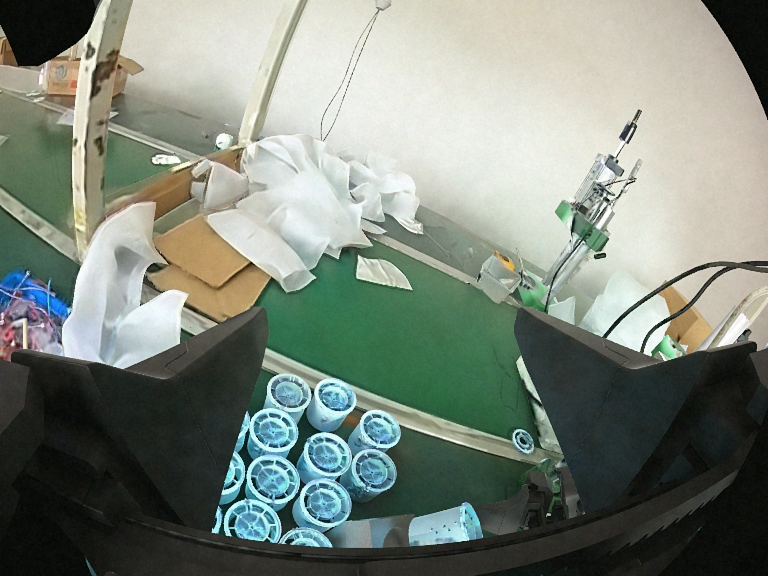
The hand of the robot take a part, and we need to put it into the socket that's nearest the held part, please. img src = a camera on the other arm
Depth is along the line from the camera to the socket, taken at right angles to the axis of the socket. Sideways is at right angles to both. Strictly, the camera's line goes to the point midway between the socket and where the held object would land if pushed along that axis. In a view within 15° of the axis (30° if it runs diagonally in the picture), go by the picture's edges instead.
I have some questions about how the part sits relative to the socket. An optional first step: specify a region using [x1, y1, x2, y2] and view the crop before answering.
[360, 446, 490, 576]
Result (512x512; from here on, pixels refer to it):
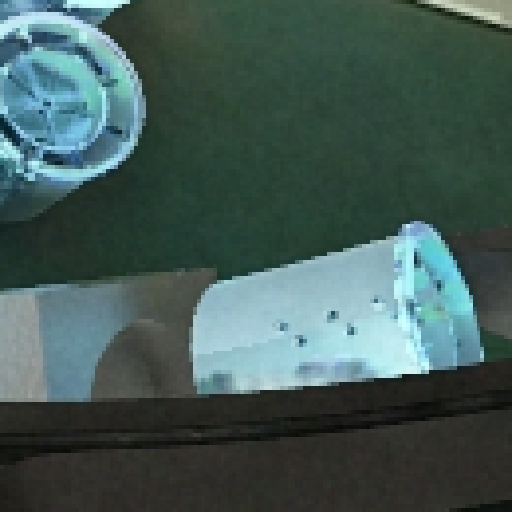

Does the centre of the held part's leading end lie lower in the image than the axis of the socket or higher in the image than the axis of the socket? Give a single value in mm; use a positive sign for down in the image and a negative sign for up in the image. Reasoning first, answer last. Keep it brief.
Leading end at (239, 374), socket at (150, 416)
Gap along the axis ≈ 24.9 mm
Pushed straight in, it lands at (154, 378)
Its miss has a component of 37.6 px up in the image
Scale that way ≈ 3.59 px/mm
Offset = 37.6 / 3.59 = 10.5 mm
Answer: -10.5

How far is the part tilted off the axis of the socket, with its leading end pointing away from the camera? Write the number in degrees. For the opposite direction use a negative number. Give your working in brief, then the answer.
If it were straight, the part would be seen about 60° from end-on
It's seen about 66° from end-on
Its tail end leans 66 - 60 = 6° away from the camera, so its leading end points toward the camera
Answer: -6

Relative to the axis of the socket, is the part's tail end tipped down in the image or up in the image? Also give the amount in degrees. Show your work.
Leading end at (239, 374)
50 mm back along its center line: (430, 329)
If it were straight, that would be at (426, 355)
The difference has a component of 25.5 px up in the image
At about 3.95 px/mm, that's 25.5 / 3.95 = 6.5 mm
Its tail end leans asin(6.5 / 50) = 7° that way, so its leading end points down in the image
Answer: up, 7°

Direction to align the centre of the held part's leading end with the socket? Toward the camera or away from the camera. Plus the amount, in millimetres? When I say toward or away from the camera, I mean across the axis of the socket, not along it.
toward, 2.1 mm
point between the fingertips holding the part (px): (355, 334)
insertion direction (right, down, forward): [-0.81, 0.41, 0.42]
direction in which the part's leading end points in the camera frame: [-0.85, 0.45, 0.27]
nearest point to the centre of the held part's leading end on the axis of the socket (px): (236, 413)
